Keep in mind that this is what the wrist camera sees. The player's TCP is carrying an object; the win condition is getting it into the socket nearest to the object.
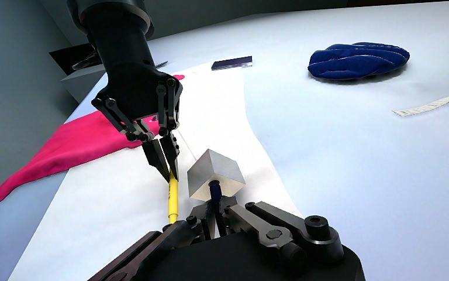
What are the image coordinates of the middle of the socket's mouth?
x=214, y=183
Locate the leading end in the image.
x=214, y=186
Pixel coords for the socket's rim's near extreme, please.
x=213, y=180
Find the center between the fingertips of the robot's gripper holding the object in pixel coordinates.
x=218, y=199
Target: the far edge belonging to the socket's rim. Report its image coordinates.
x=214, y=186
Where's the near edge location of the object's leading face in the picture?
x=214, y=184
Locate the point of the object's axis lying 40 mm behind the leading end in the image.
x=222, y=230
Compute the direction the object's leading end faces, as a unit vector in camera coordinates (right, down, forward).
[-0.21, -0.85, 0.49]
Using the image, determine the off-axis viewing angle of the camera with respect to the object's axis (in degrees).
76°
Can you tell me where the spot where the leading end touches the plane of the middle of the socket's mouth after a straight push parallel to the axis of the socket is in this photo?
x=213, y=182
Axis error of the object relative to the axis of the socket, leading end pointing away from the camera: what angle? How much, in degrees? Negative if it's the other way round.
-20
